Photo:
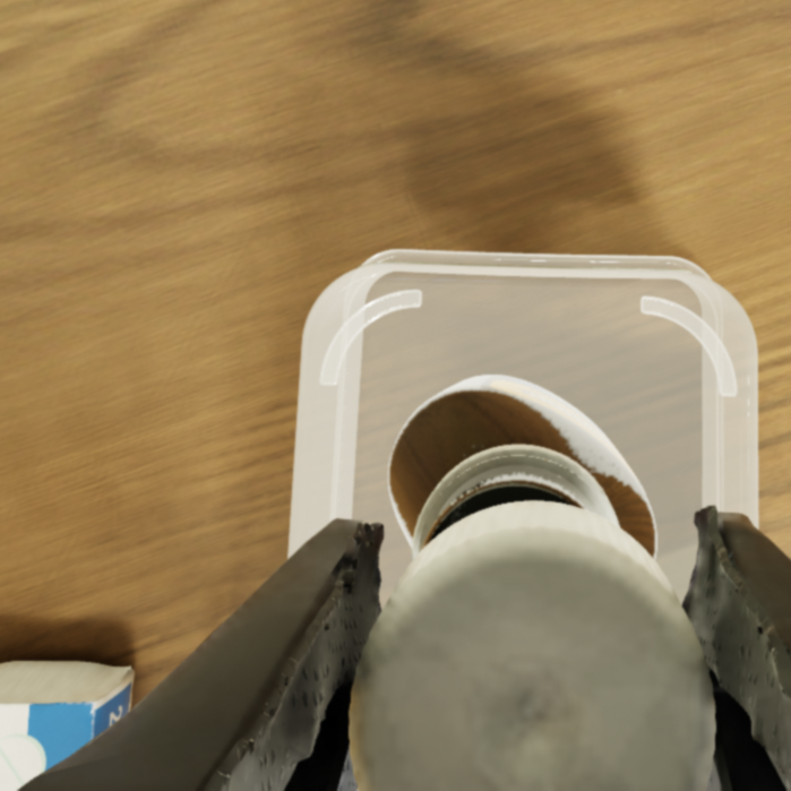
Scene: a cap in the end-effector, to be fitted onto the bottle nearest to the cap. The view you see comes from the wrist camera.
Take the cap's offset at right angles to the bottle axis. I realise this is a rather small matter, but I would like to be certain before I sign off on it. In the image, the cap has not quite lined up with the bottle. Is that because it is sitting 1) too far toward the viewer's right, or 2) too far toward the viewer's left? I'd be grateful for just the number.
1
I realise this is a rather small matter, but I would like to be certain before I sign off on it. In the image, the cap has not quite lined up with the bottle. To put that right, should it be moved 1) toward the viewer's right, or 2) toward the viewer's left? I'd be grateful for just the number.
2
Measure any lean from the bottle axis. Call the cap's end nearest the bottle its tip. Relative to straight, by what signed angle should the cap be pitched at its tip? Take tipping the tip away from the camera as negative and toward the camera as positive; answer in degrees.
+2.8°
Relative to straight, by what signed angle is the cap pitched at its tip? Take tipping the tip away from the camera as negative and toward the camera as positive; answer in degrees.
-2.8°
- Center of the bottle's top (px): [514, 584]
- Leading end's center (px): [533, 664]
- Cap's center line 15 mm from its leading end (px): [532, 723]
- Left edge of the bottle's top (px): [414, 576]
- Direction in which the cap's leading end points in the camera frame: [-0.01, 0.17, 0.99]
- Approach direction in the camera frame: [0.00, 0.12, 0.99]
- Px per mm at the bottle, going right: 8.0
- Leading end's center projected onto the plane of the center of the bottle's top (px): [536, 585]
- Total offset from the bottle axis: 3 mm
